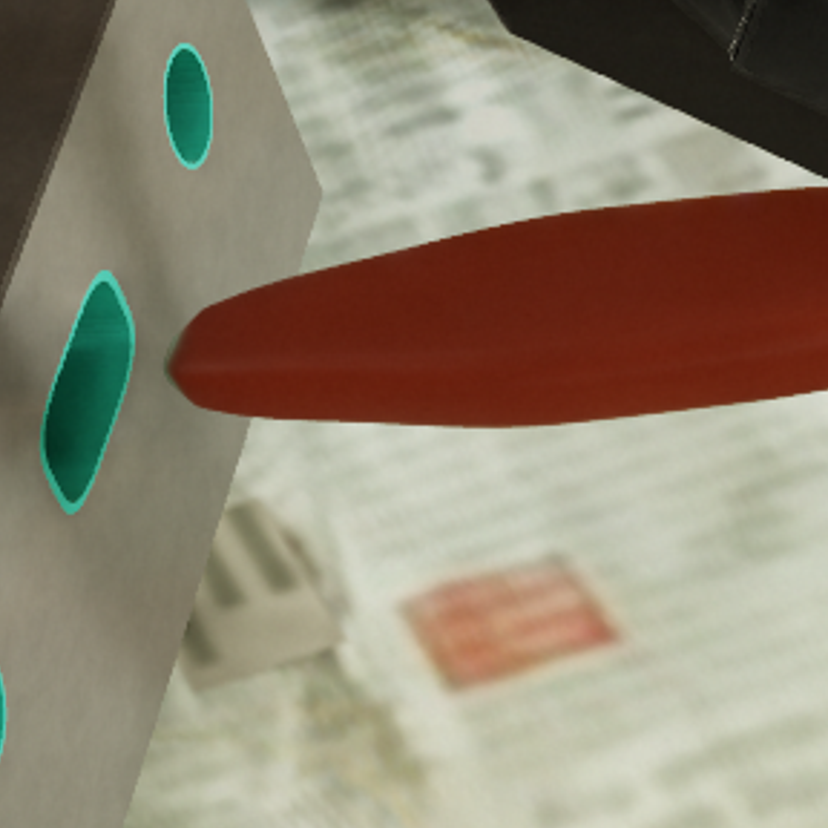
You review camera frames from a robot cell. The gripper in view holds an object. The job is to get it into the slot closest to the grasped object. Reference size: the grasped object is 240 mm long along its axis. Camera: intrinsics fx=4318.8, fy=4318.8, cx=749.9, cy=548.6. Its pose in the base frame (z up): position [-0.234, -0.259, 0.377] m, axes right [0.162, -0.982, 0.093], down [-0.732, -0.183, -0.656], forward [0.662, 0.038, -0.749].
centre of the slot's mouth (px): (88, 390)
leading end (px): (174, 360)
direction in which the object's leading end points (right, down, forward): [-0.92, 0.08, 0.38]
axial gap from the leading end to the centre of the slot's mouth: 7.9 mm
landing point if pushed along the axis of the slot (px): (98, 363)
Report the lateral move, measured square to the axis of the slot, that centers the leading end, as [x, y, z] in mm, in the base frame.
[-3.6, 0.0, -0.1]
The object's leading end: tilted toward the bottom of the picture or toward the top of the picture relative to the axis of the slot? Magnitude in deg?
3 degrees down
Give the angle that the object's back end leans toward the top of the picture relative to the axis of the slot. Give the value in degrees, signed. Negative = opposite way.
3
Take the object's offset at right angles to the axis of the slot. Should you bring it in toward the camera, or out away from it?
In toward the camera
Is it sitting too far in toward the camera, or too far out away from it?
Too far out away from it
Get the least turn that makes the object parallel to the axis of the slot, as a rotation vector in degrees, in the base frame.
[7, 1, 2]
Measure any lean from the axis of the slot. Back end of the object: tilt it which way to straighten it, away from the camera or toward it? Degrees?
Away from the camera, 7°
